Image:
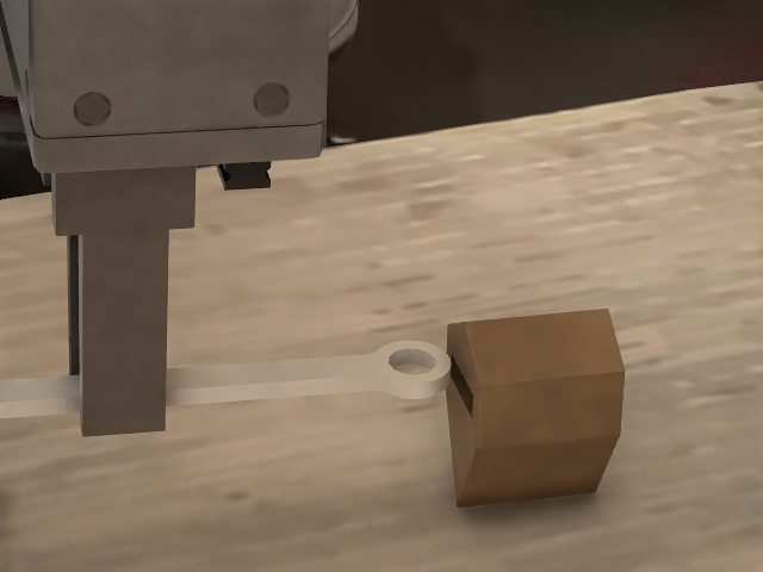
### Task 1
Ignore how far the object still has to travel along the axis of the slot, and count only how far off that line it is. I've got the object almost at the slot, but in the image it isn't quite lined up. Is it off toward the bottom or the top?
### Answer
top
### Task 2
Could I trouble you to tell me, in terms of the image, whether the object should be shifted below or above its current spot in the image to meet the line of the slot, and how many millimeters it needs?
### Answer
Below, 3.9 mm
